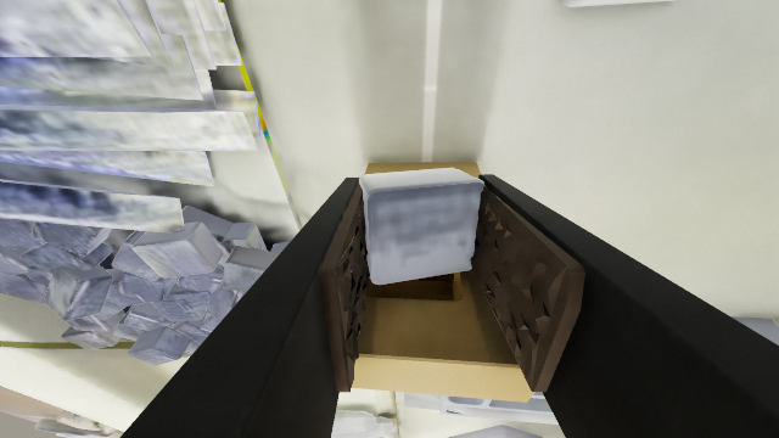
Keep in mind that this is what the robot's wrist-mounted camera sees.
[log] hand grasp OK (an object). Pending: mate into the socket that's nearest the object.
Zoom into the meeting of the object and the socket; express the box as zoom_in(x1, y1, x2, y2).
zoom_in(300, 100, 520, 320)
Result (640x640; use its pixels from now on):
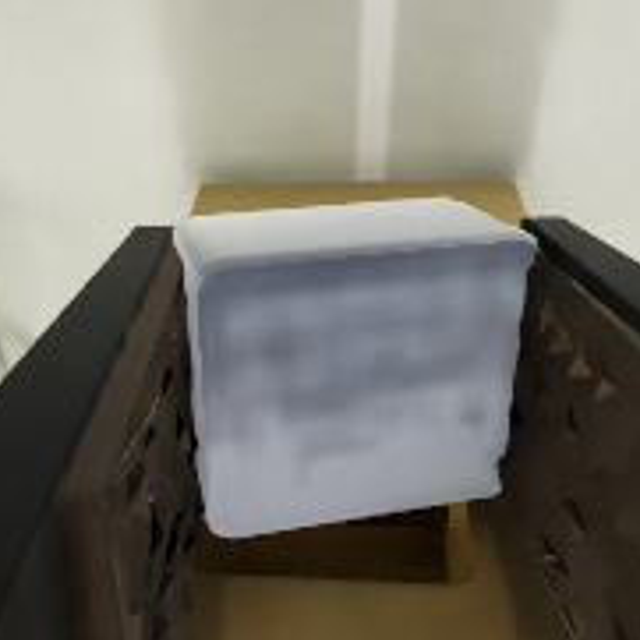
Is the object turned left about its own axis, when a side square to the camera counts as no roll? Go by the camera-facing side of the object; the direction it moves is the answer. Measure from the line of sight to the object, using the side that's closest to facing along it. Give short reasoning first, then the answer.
Across its leading end, its midline runs from [198, 497] to [473, 455]
Square to the camera, that would run from [199, 470] to [489, 481]
So it's rolled about 19° right
So: no
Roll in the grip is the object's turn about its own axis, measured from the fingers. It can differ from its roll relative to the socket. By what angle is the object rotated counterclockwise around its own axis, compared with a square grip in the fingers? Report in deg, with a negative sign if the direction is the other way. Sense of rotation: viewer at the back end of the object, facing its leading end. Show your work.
Across its leading end, its midline runs from [198, 497] to [473, 455]
Square in the fingers, that would run from [197, 477] to [486, 473]
So it's rolled about 14° counterclockwise
So: 14
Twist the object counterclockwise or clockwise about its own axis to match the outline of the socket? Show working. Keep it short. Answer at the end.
Across its leading end, its midline runs from [198, 497] to [473, 455]
Matched to the socket, that would run from [199, 470] to [489, 480]
So it's rolled about 19° counterclockwise
So: clockwise
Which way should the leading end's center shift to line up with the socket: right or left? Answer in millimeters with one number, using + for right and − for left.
-3.3
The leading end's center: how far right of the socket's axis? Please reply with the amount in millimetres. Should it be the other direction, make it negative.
3.3
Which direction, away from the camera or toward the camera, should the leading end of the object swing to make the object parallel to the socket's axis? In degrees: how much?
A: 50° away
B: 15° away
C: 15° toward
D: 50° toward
B
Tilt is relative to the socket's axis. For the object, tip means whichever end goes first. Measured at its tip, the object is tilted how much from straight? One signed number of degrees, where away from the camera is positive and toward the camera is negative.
-15°
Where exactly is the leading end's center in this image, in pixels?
[341, 475]
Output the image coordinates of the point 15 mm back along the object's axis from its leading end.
[343, 347]
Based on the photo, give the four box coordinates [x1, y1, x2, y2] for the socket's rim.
[142, 434, 478, 586]
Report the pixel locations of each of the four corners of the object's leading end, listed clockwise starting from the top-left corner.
[187, 454], [440, 418], [514, 499], [212, 549]
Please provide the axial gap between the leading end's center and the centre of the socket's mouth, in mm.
4.6 mm
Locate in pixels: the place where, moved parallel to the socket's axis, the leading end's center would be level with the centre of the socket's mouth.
[340, 503]
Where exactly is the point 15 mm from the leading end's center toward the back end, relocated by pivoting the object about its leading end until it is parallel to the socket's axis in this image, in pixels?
[343, 369]
